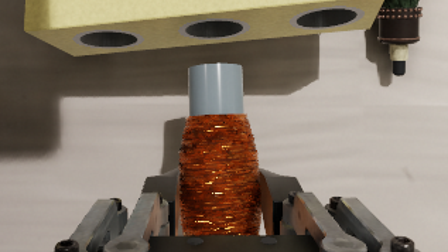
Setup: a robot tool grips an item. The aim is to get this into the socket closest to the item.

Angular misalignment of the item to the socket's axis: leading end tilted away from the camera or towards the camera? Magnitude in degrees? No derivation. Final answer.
3.7° towards
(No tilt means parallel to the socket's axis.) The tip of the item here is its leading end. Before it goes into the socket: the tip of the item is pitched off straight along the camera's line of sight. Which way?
Toward the lens
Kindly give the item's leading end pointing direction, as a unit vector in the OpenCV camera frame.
[-0.04, -0.98, 0.18]
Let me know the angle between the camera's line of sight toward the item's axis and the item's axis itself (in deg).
81.3
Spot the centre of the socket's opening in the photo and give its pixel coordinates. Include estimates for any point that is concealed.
[214, 29]
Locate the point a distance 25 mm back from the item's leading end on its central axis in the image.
[217, 122]
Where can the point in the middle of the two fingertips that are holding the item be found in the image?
[218, 173]
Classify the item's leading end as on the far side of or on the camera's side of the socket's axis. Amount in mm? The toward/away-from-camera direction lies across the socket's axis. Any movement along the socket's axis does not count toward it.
Hard to tell from this view: probably between 7.0 mm to the camera's side and 3.0 mm to the far side. I'd look again from closer, or from another side.
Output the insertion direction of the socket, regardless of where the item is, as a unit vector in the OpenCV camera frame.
[-0.05, -0.97, 0.25]
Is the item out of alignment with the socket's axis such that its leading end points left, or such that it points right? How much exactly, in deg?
0.8° right
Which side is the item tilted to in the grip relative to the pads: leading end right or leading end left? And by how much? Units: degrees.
2.3° left
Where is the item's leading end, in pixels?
[215, 67]
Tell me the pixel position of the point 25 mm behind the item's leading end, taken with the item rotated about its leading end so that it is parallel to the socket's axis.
[217, 122]
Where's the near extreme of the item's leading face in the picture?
[214, 63]
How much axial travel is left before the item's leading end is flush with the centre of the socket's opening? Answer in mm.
18.2 mm
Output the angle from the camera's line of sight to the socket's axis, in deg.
73.2
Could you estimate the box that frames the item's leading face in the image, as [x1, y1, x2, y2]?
[187, 63, 241, 71]
